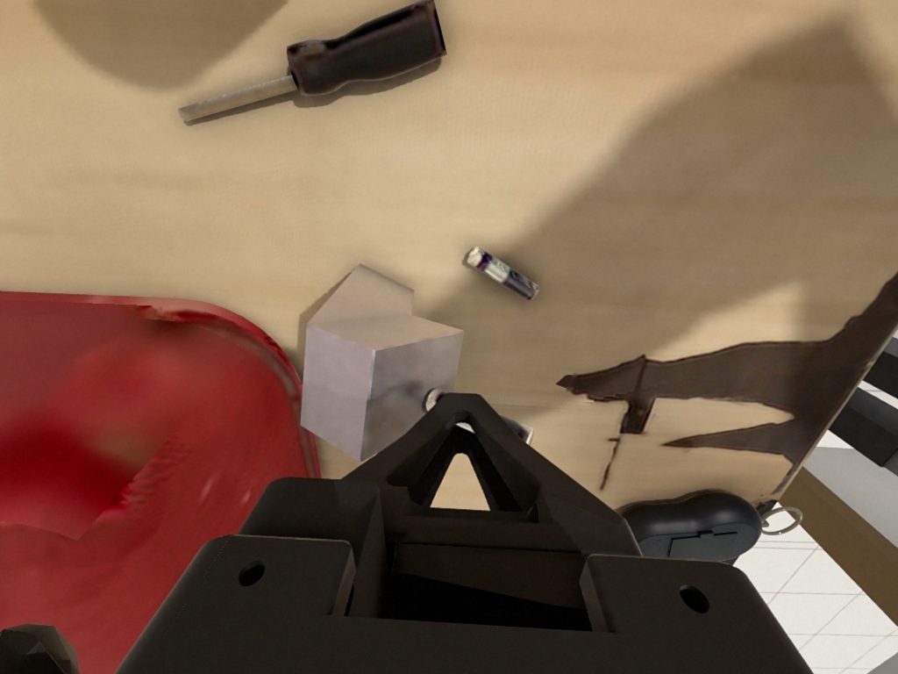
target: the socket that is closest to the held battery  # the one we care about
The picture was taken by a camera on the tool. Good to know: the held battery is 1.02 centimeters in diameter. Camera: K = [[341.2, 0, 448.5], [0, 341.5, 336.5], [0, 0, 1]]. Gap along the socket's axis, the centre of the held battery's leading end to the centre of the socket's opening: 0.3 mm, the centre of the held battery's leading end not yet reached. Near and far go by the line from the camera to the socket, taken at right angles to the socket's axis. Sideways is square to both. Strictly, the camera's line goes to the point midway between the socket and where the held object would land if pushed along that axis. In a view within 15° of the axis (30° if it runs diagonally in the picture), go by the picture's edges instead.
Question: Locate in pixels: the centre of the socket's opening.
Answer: (429, 400)

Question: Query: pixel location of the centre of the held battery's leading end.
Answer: (430, 399)

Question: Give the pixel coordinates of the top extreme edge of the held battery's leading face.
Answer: (435, 387)

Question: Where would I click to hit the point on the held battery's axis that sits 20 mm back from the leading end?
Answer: (471, 416)

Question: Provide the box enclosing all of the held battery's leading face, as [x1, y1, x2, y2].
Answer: [423, 387, 437, 410]

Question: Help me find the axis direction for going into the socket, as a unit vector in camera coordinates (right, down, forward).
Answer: [-0.83, -0.26, 0.49]

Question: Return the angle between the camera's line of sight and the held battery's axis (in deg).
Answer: 62

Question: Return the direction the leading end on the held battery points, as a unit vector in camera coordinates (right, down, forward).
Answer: [-0.83, -0.26, 0.49]

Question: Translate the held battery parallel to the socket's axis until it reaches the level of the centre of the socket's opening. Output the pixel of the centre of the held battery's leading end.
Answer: (430, 398)

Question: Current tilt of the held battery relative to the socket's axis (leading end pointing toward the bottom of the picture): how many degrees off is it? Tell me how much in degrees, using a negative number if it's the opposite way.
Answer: 0

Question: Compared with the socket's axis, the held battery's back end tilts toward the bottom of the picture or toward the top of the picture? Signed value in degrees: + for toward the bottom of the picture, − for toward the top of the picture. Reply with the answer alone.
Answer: 0

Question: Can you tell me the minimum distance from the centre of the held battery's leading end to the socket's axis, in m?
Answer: 0.0008
